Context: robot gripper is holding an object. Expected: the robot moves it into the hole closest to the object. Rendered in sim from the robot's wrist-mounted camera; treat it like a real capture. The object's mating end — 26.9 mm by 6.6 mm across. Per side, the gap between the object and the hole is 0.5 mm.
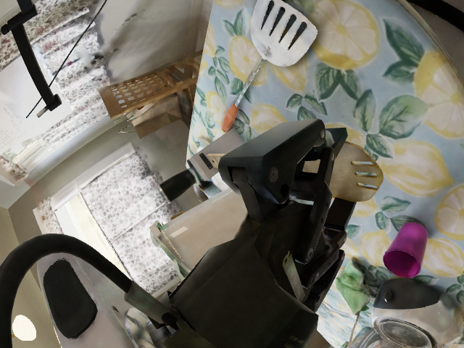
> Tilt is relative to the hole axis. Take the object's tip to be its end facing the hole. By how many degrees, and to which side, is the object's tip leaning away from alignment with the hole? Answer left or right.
11 degrees, left

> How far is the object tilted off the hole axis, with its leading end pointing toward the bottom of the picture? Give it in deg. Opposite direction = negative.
-11

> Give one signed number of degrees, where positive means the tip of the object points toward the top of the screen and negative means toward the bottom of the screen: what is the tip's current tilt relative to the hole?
11

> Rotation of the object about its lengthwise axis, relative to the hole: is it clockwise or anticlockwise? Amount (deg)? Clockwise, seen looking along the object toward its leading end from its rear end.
1 degree anticlockwise

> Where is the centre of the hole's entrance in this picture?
(206, 161)

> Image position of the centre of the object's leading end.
(211, 160)

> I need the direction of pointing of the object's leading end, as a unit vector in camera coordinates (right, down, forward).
[-0.53, -0.09, 0.84]

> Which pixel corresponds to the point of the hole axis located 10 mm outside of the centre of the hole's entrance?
(207, 160)

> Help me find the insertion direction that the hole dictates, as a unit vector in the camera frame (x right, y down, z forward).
[-0.37, 0.11, 0.92]

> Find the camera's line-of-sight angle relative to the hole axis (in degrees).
18

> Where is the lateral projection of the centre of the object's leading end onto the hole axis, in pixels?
(207, 160)
